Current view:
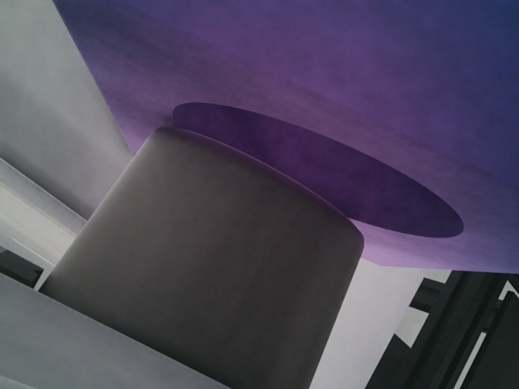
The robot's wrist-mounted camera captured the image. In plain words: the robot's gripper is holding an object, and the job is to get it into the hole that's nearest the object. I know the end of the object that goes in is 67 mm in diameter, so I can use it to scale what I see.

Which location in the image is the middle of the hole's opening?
(312, 177)
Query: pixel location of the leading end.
(260, 185)
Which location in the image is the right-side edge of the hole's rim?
(452, 236)
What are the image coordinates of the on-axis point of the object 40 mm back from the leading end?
(185, 324)
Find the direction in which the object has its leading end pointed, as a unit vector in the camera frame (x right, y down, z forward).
[0.47, -0.87, 0.15]
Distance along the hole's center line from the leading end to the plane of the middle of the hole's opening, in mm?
4.6 mm
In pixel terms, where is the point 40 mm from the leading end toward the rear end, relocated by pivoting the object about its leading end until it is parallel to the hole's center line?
(197, 330)
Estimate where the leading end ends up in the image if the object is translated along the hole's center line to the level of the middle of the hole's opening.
(267, 169)
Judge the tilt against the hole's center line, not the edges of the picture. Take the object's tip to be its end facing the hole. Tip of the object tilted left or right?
Right
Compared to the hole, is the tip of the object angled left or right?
Right.
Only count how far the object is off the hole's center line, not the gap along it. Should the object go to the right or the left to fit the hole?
It should go to the right.
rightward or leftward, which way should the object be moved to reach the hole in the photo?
rightward
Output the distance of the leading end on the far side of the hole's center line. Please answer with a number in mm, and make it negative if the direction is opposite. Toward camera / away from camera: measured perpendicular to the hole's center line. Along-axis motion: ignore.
12.2
